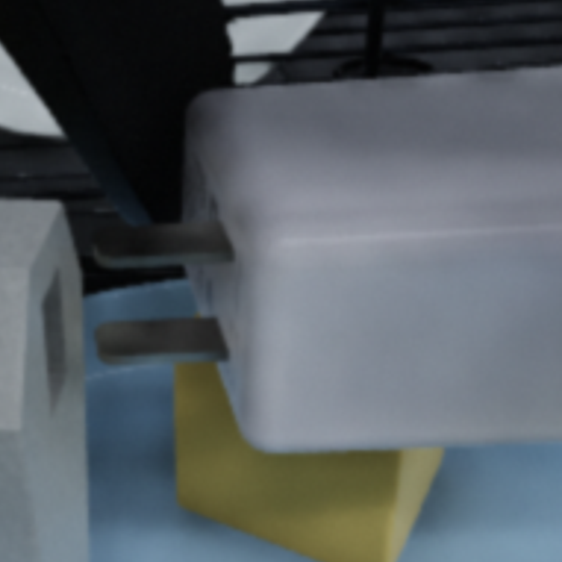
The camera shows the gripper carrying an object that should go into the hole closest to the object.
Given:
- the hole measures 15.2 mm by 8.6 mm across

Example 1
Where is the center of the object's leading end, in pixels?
(95, 297)

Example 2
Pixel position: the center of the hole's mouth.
(55, 341)

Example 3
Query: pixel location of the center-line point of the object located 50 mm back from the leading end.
(559, 274)

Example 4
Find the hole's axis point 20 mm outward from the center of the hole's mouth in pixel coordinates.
(240, 356)

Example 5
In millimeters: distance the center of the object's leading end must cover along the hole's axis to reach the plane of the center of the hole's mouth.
4.0 mm

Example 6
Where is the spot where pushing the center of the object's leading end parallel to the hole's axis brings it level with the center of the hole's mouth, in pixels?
(60, 295)

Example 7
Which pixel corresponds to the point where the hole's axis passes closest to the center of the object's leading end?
(90, 344)

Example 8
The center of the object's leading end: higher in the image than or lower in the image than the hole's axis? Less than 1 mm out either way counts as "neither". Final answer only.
higher

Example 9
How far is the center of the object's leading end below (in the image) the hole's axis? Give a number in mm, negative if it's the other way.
-5.3

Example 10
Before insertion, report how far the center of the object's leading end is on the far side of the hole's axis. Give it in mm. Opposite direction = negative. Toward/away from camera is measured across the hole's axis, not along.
1.5

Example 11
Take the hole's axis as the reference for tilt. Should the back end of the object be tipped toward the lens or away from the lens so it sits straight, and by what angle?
Toward the lens, 13°

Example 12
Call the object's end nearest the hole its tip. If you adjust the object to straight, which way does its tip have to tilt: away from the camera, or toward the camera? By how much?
Away from the camera, 13 degrees

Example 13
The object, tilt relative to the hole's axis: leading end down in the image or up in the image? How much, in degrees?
down, 7°

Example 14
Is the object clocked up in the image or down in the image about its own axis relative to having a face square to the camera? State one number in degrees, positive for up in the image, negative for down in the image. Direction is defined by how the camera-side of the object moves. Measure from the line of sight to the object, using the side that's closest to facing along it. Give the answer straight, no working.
-31
